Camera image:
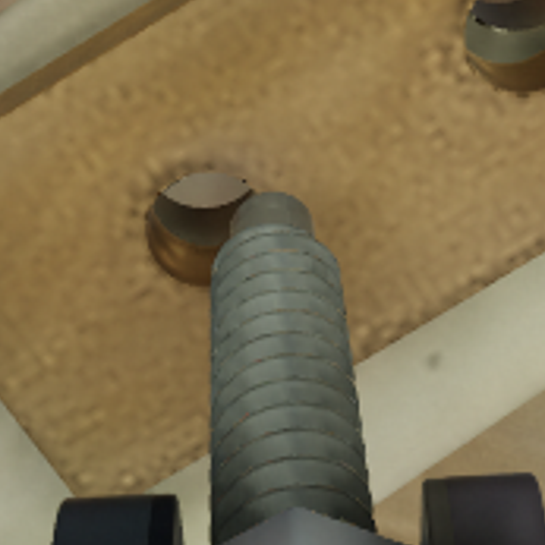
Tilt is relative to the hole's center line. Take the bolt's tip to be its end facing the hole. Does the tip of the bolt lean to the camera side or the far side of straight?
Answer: It leans to the camera side, by 10°.

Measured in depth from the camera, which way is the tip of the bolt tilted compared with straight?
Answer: Toward the camera

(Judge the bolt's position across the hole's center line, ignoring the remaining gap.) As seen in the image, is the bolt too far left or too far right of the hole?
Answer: Too far right

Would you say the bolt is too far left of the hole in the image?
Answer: No

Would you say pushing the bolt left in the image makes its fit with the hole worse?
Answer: No

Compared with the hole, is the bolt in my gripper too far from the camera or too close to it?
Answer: It's too close to the camera.

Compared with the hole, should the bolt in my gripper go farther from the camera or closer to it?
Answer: It should go farther from the camera.
